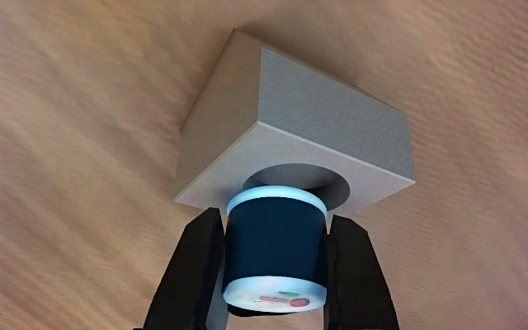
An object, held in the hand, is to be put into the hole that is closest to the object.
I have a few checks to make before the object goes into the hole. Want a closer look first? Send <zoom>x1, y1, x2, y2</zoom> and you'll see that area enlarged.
<zoom>160, 80, 410, 330</zoom>
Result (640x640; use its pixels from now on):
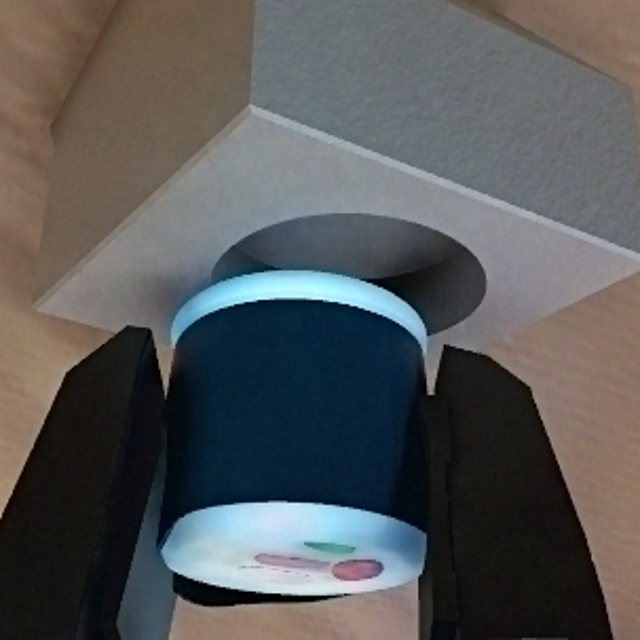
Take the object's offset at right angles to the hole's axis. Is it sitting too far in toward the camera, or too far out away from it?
Too far out away from it
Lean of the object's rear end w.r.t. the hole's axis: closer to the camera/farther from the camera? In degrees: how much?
0°
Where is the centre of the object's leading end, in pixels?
(300, 326)
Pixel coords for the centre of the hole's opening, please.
(348, 287)
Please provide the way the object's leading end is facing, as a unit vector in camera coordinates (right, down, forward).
[0.04, -0.87, 0.49]
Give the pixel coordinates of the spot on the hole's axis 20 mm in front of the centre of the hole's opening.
(348, 444)
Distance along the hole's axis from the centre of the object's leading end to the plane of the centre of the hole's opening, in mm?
2.6 mm
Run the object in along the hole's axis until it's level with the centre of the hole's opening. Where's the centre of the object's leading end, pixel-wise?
(300, 308)
